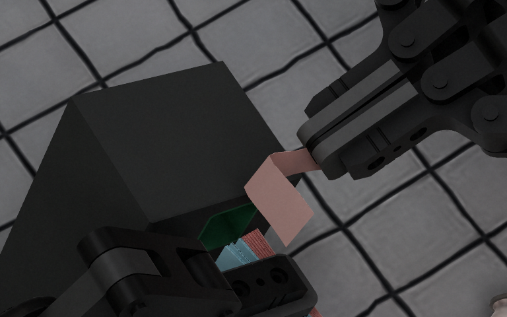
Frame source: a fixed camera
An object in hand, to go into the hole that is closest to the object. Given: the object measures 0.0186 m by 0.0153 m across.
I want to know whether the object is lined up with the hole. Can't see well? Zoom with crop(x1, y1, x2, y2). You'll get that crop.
crop(140, 140, 290, 290)
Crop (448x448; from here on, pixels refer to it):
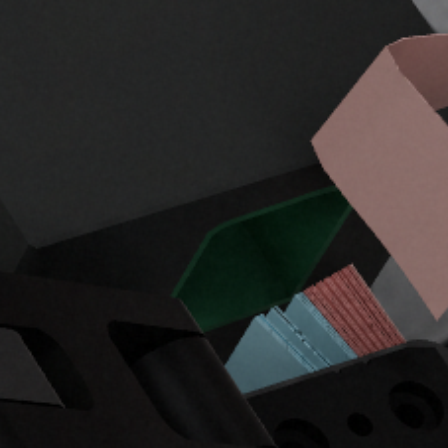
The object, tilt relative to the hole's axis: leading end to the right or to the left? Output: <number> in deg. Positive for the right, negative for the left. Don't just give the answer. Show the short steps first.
Leading end at (274, 331)
10 mm back along its center line: (332, 395)
If it were straight, that would be at (319, 401)
The difference has a component of 13.7 px to the right
At about 8.87 px/mm, that's 13.7 / 8.87 = 1.5 mm
Its tail end leans asin(1.5 / 10) = 9° that way, so its leading end points to the left
Answer: -9
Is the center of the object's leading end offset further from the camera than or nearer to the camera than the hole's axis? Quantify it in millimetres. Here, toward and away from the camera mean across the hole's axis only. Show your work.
Leading end at (274, 331), hole at (253, 265)
Gap along the axis ≈ 10.3 mm
Pushed straight in, it lands at (228, 260)
Its miss has a component of 18.0 px nearer to the camera
Scale that way ≈ 3.18 px/mm
Offset = 18.0 / 3.18 = 5.7 mm
Answer: Nearer, 5.7 mm
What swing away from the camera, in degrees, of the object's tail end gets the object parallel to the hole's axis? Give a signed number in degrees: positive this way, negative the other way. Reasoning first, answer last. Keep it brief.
If it were straight, the object would be seen about 69° from end-on
It's seen about 76° from end-on
Its tail end leans 76 - 69 = 7° further from the camera, so its leading end points nearer to the camera
Answer: -7
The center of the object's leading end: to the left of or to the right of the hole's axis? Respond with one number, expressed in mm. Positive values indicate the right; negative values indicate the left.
-2.2
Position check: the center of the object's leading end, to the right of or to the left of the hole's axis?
Left
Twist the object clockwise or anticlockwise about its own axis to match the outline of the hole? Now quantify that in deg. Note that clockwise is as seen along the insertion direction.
0 deg
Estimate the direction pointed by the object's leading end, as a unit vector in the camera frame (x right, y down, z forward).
[-0.66, -0.70, 0.27]
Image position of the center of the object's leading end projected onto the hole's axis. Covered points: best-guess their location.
(299, 335)
